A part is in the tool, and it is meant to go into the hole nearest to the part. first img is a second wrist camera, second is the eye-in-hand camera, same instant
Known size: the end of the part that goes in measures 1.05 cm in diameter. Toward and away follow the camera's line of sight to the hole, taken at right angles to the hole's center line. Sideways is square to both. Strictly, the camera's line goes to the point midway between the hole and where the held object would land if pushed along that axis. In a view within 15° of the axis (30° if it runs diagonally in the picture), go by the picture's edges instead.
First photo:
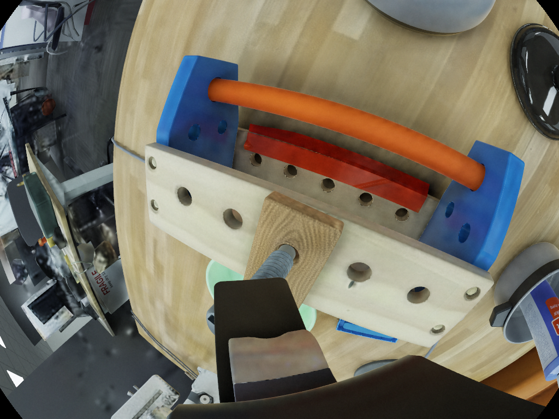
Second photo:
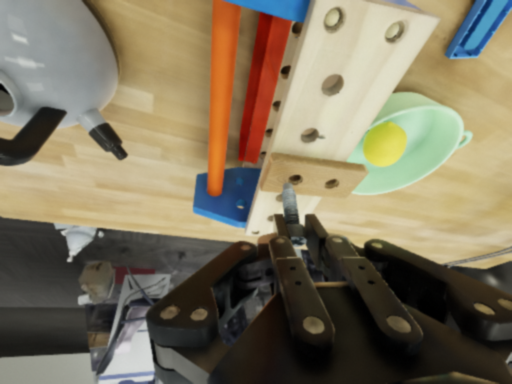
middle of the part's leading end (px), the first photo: (287, 251)
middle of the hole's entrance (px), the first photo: (287, 255)
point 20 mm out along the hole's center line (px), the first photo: (271, 278)
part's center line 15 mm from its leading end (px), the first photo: (275, 269)
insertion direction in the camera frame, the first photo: [0.38, -0.40, 0.84]
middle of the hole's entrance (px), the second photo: (295, 180)
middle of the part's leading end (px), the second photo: (287, 185)
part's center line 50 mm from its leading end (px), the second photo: (294, 239)
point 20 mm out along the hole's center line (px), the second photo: (299, 198)
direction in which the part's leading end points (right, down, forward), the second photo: [-0.01, -0.79, 0.62]
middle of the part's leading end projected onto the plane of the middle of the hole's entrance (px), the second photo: (286, 178)
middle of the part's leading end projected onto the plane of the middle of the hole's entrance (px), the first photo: (293, 243)

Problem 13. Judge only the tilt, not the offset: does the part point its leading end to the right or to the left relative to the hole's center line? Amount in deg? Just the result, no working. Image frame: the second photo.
right, 3°

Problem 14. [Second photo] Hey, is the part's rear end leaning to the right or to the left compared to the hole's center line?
left

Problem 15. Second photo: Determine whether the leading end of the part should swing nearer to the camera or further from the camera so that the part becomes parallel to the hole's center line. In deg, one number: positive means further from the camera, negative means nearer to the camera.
-1

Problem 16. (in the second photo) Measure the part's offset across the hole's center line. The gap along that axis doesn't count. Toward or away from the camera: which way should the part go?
Away from the camera

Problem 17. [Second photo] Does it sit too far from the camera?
No.
